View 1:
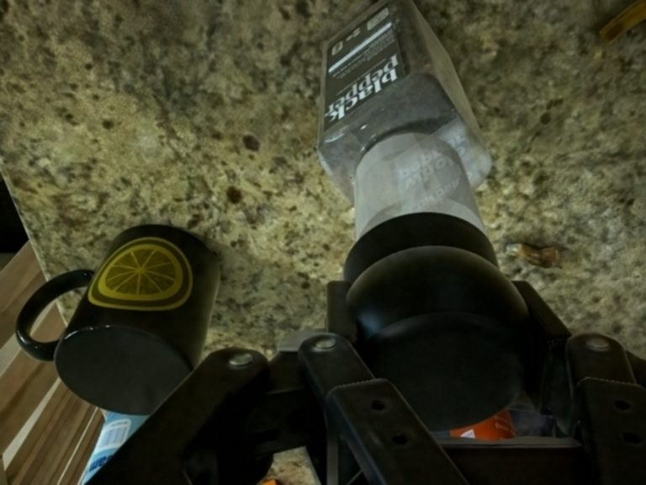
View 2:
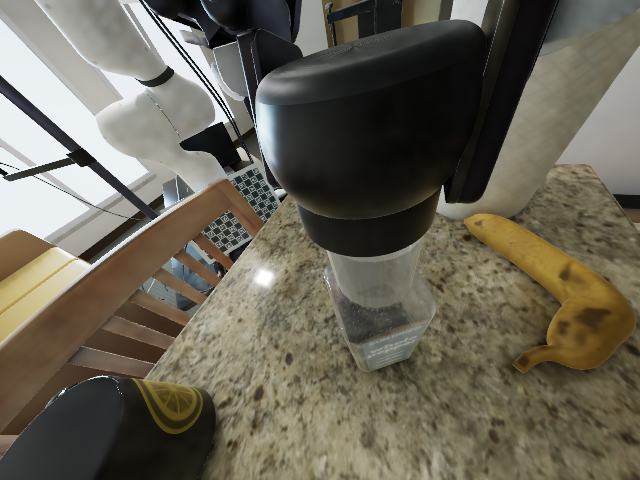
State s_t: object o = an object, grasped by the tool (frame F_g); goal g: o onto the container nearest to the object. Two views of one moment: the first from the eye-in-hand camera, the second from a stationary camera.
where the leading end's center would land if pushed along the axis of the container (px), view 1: (415, 255)
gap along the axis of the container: 9.1 mm
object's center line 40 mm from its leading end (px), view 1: (438, 375)
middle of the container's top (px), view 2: (369, 220)
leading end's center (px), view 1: (419, 274)
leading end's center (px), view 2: (363, 206)
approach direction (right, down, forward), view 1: [0.02, -0.62, 0.79]
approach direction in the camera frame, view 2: [0.23, 0.65, 0.73]
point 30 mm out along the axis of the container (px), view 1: (433, 317)
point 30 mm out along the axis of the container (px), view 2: (365, 148)
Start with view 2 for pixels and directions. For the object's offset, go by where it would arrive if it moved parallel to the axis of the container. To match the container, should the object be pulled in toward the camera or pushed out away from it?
Pushed out
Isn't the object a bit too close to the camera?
Yes
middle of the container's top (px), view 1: (421, 250)
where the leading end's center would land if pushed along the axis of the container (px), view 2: (364, 223)
